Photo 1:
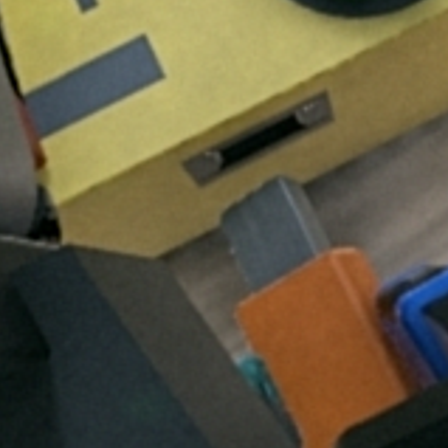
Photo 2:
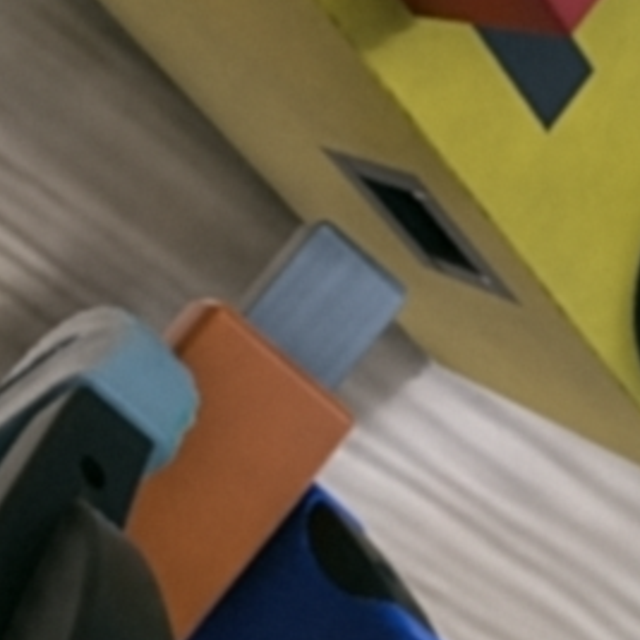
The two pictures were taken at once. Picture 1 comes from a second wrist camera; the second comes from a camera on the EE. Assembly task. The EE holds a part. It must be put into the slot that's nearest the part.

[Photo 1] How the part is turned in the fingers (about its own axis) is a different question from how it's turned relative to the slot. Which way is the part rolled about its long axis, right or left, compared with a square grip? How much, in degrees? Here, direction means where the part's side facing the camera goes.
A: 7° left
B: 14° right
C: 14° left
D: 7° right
C
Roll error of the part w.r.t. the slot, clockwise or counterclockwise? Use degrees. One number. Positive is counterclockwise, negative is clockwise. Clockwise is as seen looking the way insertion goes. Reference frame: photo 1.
27
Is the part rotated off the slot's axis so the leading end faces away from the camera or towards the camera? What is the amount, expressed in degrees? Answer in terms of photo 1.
2° towards
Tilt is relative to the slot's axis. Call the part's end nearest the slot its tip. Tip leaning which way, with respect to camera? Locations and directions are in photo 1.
Toward the camera.
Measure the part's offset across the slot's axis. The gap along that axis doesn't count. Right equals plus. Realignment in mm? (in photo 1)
4 mm
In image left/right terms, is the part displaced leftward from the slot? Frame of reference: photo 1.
Yes
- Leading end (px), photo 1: [254, 193]
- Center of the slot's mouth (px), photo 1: [260, 140]
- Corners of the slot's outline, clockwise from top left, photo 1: [212, 155], [300, 111], [306, 127], [221, 169]
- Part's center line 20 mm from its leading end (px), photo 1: [312, 313]
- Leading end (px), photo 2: [361, 252]
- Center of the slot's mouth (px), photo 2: [419, 225]
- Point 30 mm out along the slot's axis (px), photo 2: [253, 443]
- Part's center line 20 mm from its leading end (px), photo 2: [243, 397]
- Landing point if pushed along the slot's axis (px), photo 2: [400, 202]
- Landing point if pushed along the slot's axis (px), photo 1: [235, 153]
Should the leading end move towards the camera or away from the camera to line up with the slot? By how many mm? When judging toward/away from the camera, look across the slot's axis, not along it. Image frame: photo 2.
3 mm away
